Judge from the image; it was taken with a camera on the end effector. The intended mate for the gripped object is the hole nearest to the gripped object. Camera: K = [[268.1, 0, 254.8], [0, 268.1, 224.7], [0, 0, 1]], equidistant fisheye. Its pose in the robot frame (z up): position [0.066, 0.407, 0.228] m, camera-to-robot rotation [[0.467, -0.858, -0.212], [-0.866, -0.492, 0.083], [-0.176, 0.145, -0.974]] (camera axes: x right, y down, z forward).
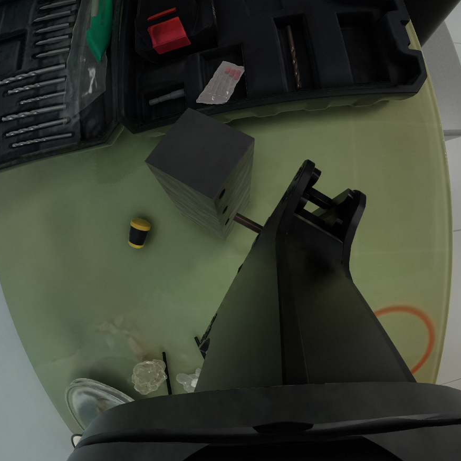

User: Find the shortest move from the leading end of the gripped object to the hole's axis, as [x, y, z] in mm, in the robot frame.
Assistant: [0.3, 0.0, -0.2]

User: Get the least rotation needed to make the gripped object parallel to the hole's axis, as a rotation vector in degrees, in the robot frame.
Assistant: [-15, 0, 2]

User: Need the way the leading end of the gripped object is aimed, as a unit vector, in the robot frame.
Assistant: [0.03, 0.97, 0.25]
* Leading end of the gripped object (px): x=234, y=216
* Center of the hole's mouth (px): x=225, y=210
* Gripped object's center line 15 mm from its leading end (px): x=256, y=227
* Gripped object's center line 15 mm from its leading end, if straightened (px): x=256, y=228
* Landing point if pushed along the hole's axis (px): x=224, y=210
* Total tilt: 15 degrees
